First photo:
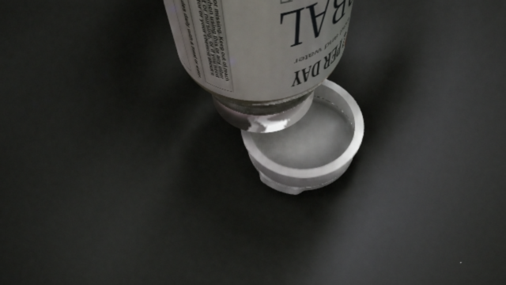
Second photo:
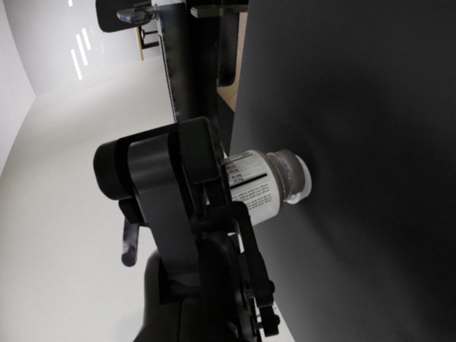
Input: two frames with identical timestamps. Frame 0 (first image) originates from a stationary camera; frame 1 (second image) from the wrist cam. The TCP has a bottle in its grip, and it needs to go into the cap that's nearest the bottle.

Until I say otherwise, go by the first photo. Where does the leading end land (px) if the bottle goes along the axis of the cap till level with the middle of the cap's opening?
[263, 94]
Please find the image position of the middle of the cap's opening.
[301, 122]
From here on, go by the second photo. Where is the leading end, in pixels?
[290, 171]
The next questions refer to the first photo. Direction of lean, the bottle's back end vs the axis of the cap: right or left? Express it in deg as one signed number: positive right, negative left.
0.8
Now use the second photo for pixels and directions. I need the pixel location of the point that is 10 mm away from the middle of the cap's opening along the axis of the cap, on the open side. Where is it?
[275, 184]
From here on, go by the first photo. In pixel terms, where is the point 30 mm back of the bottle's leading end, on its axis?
[259, 25]
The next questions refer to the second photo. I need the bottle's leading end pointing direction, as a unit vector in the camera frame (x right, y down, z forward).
[0.91, -0.31, 0.28]
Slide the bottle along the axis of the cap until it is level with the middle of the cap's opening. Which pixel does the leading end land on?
[292, 170]
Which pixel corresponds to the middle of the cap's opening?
[285, 180]
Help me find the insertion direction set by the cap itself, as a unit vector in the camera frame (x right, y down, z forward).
[0.91, -0.30, 0.27]
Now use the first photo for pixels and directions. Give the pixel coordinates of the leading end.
[262, 90]
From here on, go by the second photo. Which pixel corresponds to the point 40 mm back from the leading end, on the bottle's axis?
[243, 190]
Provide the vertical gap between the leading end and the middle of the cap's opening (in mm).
2.4 mm
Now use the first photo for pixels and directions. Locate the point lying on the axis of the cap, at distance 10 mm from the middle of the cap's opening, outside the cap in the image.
[302, 105]
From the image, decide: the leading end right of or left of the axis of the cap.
left
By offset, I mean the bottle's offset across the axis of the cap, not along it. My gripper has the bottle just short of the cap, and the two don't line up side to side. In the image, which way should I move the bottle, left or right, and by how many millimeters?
Right, 13.1 mm
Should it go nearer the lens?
Yes
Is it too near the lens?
No
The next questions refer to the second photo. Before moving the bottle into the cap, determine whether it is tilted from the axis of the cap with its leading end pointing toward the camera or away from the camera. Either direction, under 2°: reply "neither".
neither
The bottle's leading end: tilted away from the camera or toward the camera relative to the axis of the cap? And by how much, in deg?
away, 0.3°
